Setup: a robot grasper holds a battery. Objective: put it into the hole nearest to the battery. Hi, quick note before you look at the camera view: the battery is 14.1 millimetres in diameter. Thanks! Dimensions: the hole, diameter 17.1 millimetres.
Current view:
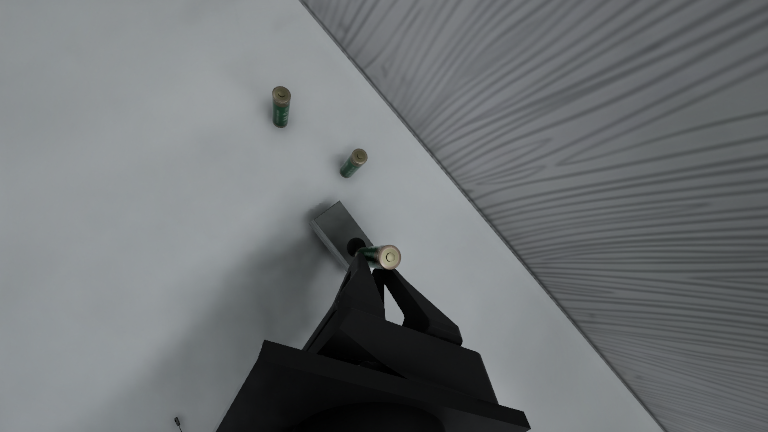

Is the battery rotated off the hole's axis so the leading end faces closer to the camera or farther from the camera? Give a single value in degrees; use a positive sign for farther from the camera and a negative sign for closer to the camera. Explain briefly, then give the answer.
Leading end at [363, 257]
50 mm back along its center line: [390, 257]
If it were straight, that would be at [390, 257]
The difference has a component of 0.3 px farther from the camera
At about 1.65 px/mm, that's 0.3 / 1.65 = 0.2 mm
Its tail end leans asin(0.2 / 50) = 0° that way
Final answer: 0
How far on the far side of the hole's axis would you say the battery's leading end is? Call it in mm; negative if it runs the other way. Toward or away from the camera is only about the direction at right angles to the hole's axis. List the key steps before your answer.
Leading end at [363, 257], hole at [356, 247]
Gap along the axis ≈ 39.6 mm
Pushed straight in, it lands at [349, 256]
Its miss has a component of 6.7 px closer to the camera
Scale that way ≈ 1.13 px/mm
Offset = 6.7 / 1.13 = 5.9 mm
Final answer: -5.9
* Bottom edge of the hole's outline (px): [356, 257]
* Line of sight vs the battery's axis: 18°
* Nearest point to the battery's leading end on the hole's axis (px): [371, 246]
